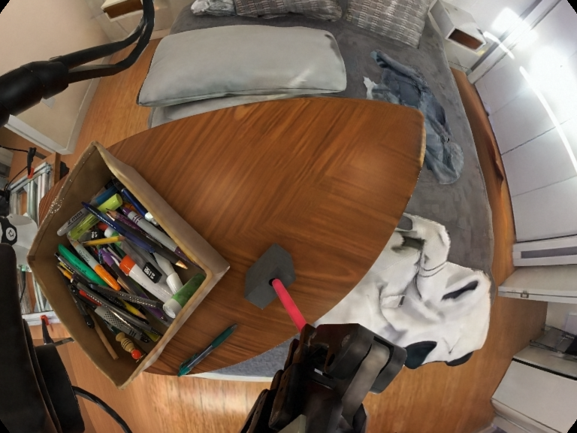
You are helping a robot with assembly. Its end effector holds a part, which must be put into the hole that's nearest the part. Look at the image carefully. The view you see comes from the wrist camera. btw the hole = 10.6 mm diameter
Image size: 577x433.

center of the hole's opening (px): (273, 282)
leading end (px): (275, 281)
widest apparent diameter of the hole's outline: 10 px
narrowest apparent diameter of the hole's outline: 8 px
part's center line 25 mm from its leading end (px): (285, 297)
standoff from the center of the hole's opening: 3.2 mm
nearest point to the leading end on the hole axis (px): (273, 284)
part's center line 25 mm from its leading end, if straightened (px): (276, 297)
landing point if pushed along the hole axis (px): (275, 279)
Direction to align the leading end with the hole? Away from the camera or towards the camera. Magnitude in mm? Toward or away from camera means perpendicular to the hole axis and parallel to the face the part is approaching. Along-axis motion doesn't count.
3.7 mm away
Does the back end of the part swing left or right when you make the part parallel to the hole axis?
left
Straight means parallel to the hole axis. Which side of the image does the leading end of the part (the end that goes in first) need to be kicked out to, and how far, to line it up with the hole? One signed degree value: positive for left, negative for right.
-17.8°
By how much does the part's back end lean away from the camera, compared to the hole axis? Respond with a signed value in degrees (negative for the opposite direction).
6.5
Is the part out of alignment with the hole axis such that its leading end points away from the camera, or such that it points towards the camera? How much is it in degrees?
6.5° towards
